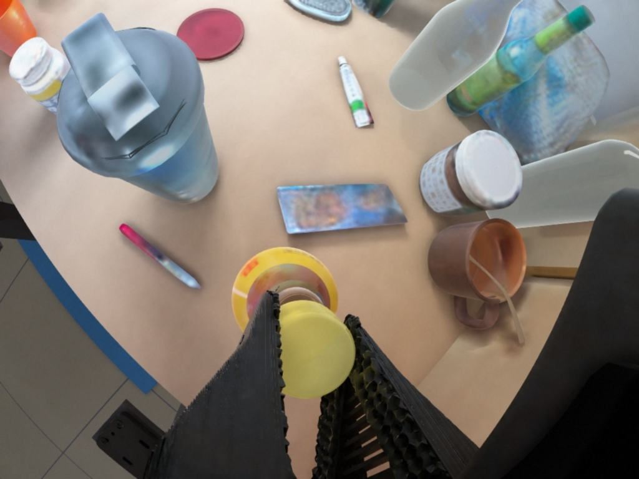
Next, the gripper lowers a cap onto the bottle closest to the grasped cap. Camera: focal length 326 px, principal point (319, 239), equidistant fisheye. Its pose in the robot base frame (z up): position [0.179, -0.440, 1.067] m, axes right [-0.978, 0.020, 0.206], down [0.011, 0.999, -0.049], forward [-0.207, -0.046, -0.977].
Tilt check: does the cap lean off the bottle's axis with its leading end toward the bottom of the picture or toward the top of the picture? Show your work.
Leading end at (301, 341)
10 mm back along its center line: (306, 351)
If it were straight, that would be at (305, 349)
The difference has a component of 1.9 px toward the bottom of the picture
At about 2.89 px/mm, that's 1.9 / 2.89 = 0.7 mm
Its rear end leans asin(0.7 / 10) = 4° that way, so its leading end points toward the top of the picture
=> Up
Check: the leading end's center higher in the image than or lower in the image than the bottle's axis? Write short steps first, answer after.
Leading end at (301, 341), bottle at (298, 318)
Gap along the axis ≈ 34.9 mm
Pushed straight on, it lands at (289, 322)
Its miss has a component of 3.8 px toward the bottom of the picture
Scale that way ≈ 2.12 px/mm
Offset = 3.8 / 2.12 = 1.8 mm
=> Lower
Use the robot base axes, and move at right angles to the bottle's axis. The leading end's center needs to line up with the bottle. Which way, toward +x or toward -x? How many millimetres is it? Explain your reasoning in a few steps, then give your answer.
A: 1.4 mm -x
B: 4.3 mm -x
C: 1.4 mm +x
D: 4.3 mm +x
Move to the right ≈ 4.3 mm, along [-1.00, 0.02, 0.00]
Move toward the bottom of the picture ≈ -1.8 mm, along [0.02, 1.00, 0.00]
x: 4.3 × -1.0 + -1.8 × 0.02 = -4.3 mm
=> B
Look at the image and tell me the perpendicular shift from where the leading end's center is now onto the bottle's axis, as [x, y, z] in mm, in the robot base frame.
[-4.3, -1.7, 0.0]
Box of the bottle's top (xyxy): [271, 291, 325, 343]
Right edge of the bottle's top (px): (325, 317)
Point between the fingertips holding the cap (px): (305, 315)
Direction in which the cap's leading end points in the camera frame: [-0.24, -0.02, 0.97]
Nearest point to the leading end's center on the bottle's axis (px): (312, 336)
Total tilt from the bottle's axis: 4°
